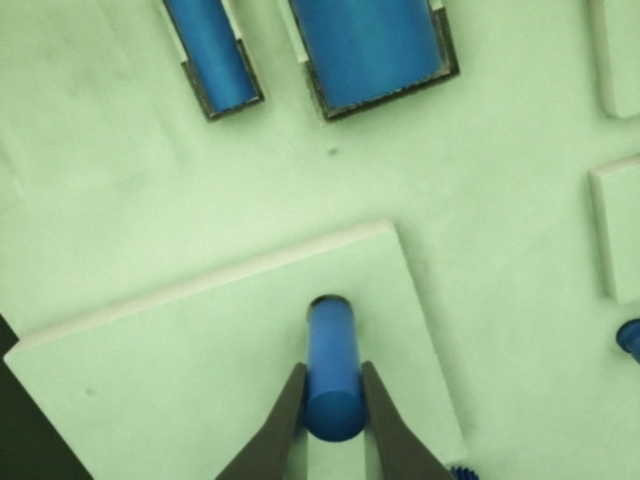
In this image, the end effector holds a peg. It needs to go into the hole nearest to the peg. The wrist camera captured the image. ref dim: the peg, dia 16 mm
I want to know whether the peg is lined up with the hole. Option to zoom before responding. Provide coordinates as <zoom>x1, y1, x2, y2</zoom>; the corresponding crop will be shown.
<zoom>220, 230, 450, 460</zoom>
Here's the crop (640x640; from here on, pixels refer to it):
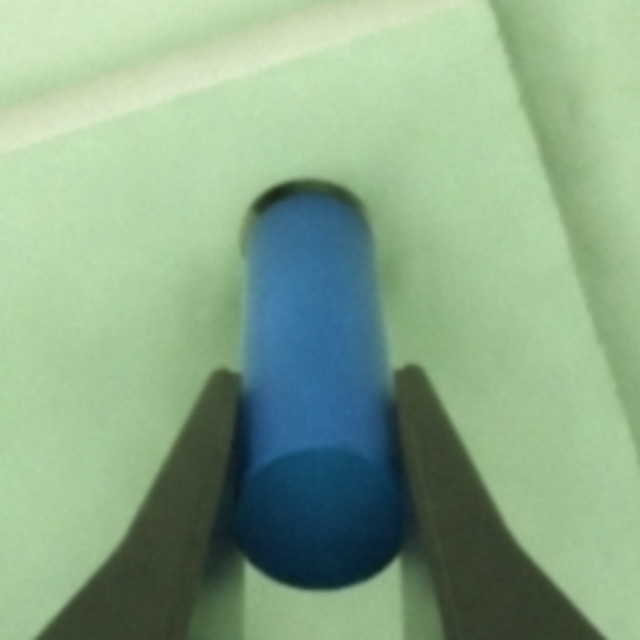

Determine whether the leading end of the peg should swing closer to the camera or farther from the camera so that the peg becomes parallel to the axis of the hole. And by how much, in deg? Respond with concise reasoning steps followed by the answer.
Leading end at [310, 249]
50 mm back along its center line: [320, 520]
If it were straight, that would be at [315, 561]
The difference has a component of 39.1 px closer to the camera
At about 8.72 px/mm, that's 39.1 / 8.72 = 4.5 mm
Its rear end leans asin(4.5 / 50) = 5° that way, so its leading end points farther from the camera
Answer: Closer, 5°

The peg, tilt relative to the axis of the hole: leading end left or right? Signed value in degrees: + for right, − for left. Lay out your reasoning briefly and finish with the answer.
Leading end at [310, 249]
50 mm back along its center line: [320, 520]
If it were straight, that would be at [315, 561]
The difference has a component of 6.1 px right
At about 11.42 px/mm, that's 6.1 / 11.42 = 0.5 mm
Its rear end leans asin(0.5 / 50) = 1° that way, so its leading end points left
Answer: -1

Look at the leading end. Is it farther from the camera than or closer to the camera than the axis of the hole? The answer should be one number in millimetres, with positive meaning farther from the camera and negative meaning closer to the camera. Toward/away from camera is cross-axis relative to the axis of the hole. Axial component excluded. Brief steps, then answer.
Leading end at [310, 249], hole at [307, 238]
Gap along the axis ≈ 1.9 mm
Pushed straight in, it lands at [310, 241]
Its miss has a component of 2.1 px farther from the camera
Scale that way ≈ 6.86 px/mm
Offset = 2.1 / 6.86 = 0.3 mm
Answer: 0.3

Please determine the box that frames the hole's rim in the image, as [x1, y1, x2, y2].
[240, 181, 375, 295]

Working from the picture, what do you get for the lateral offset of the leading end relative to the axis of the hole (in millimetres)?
0.5 mm
